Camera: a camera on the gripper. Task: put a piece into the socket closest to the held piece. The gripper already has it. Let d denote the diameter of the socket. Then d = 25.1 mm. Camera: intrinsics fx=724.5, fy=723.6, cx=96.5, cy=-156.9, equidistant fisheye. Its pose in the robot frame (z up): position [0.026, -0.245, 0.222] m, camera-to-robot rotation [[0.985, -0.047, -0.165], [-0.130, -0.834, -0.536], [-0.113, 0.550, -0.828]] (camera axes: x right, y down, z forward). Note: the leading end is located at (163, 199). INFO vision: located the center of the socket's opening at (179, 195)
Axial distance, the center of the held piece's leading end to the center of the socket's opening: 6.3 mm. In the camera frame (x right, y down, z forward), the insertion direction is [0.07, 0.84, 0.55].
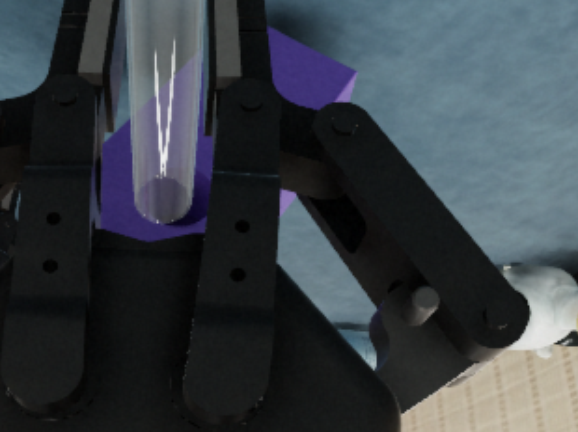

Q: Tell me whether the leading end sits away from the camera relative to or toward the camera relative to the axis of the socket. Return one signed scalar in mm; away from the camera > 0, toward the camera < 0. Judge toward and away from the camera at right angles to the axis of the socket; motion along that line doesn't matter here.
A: -5.0
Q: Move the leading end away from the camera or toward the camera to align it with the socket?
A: away
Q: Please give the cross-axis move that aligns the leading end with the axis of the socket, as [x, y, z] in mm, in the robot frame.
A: [5.5, -0.3, -5.2]
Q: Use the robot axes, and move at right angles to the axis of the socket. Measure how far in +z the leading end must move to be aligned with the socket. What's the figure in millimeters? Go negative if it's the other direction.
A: -5.2
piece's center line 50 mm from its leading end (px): (164, 118)
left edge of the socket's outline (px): (144, 195)
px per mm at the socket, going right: 2.8
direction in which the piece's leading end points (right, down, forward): [0.06, 0.84, 0.54]
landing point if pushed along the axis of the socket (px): (163, 207)
